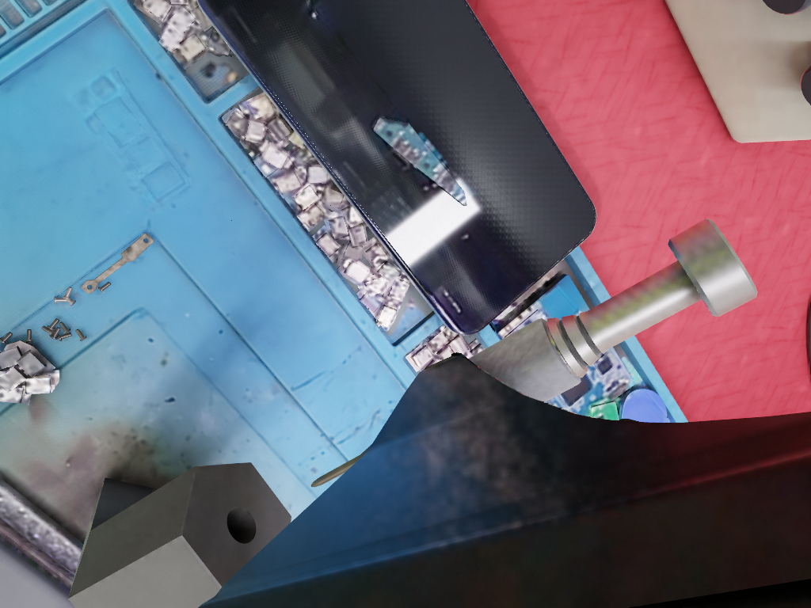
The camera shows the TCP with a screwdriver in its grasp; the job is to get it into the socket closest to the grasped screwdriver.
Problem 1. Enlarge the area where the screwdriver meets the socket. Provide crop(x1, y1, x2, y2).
crop(180, 378, 410, 608)
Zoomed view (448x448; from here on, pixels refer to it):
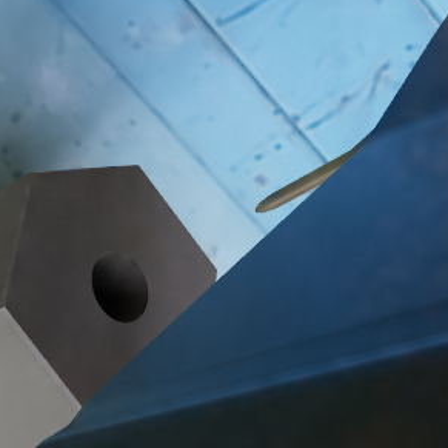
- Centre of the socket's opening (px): (120, 286)
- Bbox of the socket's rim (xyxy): [91, 251, 148, 322]
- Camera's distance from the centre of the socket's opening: 20.1 cm
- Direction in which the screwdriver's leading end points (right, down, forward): [-0.80, 0.50, 0.33]
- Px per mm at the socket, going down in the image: 7.2
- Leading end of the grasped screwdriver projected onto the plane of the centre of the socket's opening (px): (96, 297)
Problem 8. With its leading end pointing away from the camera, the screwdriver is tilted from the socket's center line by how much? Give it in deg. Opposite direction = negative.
-5
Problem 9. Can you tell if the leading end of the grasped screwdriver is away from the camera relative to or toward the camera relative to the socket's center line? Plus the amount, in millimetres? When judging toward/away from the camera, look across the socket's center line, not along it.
4.8 mm toward
